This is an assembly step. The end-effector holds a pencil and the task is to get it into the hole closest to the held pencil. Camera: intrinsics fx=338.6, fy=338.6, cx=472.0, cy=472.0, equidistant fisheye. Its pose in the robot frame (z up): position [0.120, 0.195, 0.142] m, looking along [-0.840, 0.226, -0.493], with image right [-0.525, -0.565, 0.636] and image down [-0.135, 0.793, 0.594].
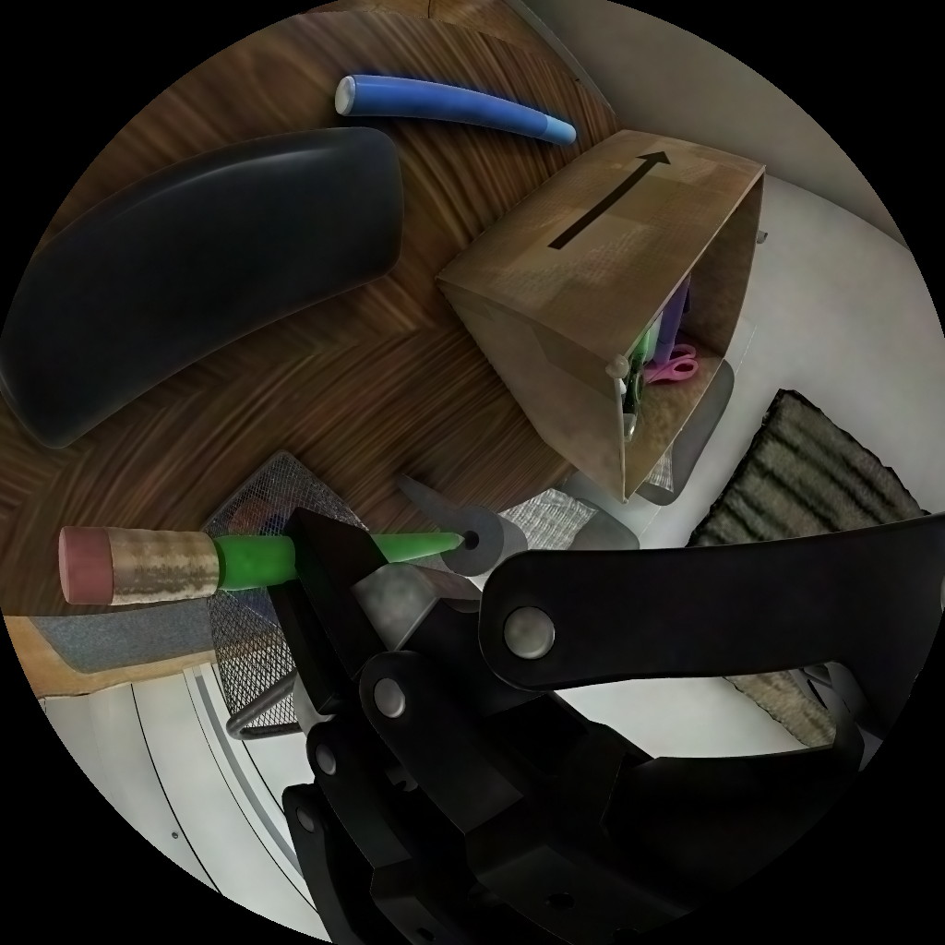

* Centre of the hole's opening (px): (469, 540)
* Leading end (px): (463, 538)
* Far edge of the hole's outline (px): (461, 537)
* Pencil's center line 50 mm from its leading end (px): (433, 543)
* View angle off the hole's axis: 25°
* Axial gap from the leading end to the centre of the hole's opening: 2.6 mm
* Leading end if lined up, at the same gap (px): (468, 539)
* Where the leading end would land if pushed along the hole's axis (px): (465, 539)
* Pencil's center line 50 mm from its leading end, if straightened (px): (416, 524)

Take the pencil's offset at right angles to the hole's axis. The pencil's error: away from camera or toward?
Away from the camera.

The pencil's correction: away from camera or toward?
Toward the camera.

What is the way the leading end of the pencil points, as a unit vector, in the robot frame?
[-0.95, 0.21, -0.24]

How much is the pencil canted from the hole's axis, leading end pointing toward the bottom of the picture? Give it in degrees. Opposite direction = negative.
-6

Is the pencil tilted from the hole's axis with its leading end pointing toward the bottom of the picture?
No

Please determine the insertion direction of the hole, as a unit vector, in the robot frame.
[-0.98, 0.21, 0.00]

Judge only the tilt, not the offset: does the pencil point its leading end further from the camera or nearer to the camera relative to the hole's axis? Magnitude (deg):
Further, 12°

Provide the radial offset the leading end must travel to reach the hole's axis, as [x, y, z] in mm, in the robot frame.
[-0.3, -1.5, 2.4]
